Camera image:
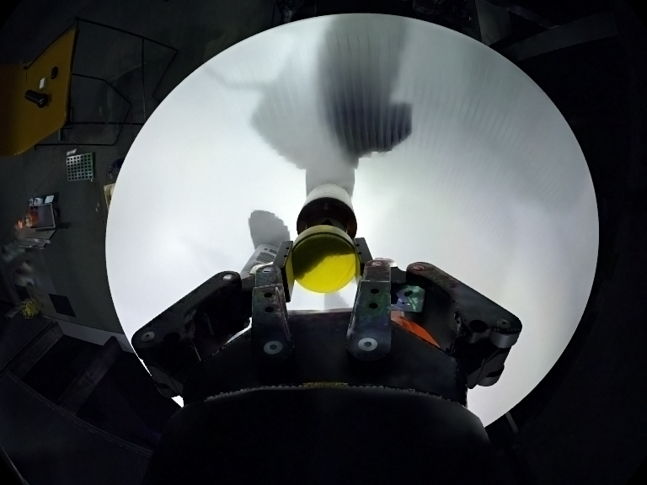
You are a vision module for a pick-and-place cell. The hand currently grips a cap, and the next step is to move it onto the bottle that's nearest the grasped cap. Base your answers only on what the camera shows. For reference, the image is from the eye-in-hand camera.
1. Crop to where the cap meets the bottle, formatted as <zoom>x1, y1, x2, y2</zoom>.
<zoom>260, 180, 380, 300</zoom>
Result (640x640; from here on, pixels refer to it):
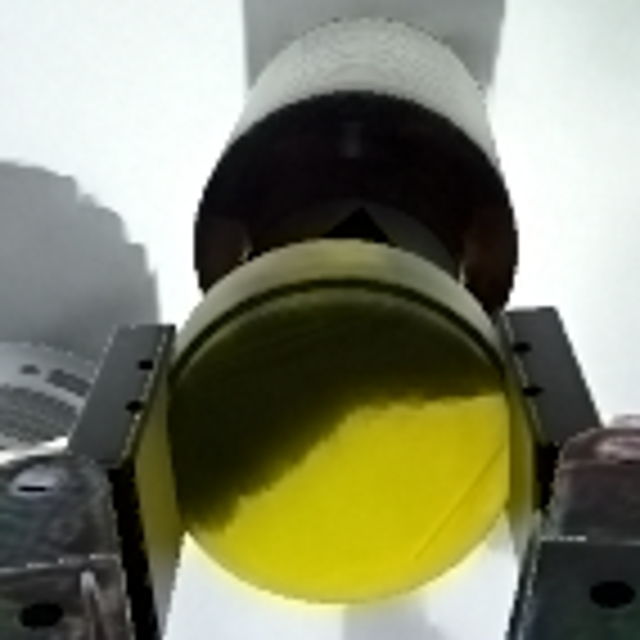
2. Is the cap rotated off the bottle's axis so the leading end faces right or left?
Left
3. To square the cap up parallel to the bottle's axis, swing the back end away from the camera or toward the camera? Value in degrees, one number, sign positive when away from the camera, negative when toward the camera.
-6
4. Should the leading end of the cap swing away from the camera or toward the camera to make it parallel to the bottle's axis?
Away
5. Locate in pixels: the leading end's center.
(337, 396)
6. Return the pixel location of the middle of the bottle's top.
(349, 311)
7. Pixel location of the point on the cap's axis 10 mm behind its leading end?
(338, 442)
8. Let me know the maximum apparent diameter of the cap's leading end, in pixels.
341
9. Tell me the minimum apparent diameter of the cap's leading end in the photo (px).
296
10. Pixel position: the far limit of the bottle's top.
(338, 417)
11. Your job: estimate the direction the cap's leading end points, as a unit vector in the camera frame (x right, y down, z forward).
[-0.02, -0.46, 0.89]
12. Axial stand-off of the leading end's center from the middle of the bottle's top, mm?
28.6 mm
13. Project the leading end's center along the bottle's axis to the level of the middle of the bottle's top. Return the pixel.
(346, 311)
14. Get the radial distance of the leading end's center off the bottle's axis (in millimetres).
0.4
